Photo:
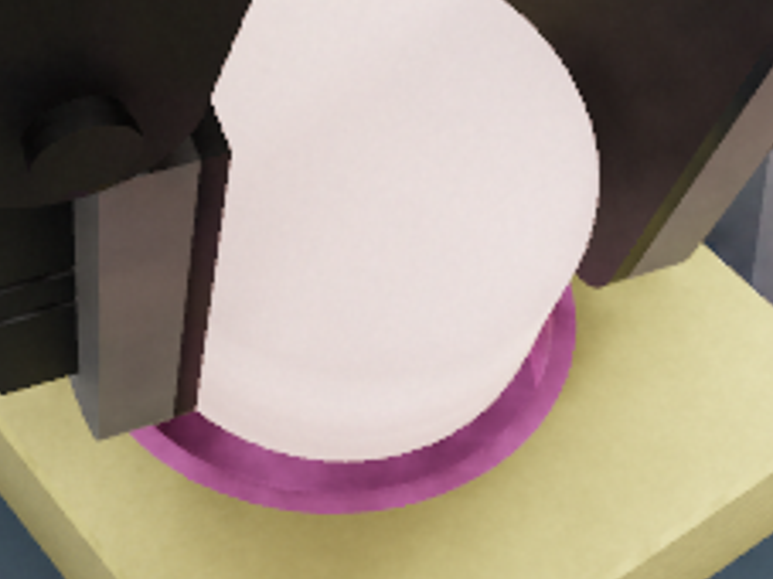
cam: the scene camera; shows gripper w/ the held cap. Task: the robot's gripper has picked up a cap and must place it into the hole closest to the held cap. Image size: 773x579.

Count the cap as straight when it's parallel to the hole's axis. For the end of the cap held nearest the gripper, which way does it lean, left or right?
right

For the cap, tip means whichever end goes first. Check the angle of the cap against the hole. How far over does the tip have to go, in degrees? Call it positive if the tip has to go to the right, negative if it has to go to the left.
+7.0°

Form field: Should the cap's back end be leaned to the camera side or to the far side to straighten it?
The back end should be leaned 14.2° to the far side.

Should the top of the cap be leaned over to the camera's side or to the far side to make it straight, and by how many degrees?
To the far side, 14.2 degrees.

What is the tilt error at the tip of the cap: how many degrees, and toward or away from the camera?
14.2° away from the camera
